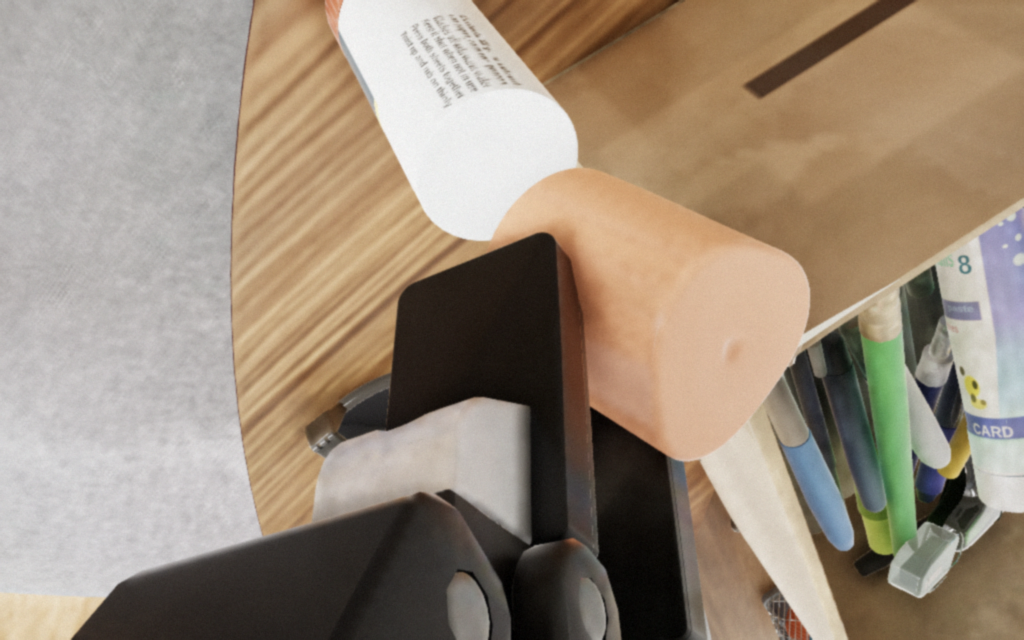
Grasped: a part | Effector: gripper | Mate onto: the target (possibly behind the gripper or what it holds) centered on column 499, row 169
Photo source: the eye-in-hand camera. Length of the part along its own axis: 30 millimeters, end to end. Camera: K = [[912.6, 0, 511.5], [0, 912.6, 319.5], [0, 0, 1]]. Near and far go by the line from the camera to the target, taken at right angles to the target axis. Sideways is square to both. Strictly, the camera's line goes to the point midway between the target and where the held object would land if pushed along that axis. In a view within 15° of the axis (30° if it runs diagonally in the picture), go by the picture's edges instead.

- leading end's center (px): (562, 268)
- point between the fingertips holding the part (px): (541, 336)
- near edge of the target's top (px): (457, 106)
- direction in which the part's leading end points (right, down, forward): [-0.60, -0.35, 0.72]
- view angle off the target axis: 36°
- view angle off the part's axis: 45°
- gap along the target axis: 26.9 mm
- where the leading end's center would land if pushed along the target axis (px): (497, 170)
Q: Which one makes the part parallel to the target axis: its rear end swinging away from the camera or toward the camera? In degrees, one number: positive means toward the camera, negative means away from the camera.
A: -2
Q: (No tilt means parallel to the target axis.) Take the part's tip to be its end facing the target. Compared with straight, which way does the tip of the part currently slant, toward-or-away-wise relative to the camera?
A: Away from the camera
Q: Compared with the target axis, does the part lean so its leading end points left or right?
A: left
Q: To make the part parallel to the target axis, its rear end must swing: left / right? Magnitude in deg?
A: left, 21°
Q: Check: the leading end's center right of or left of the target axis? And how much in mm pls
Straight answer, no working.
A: left, 0.3 mm
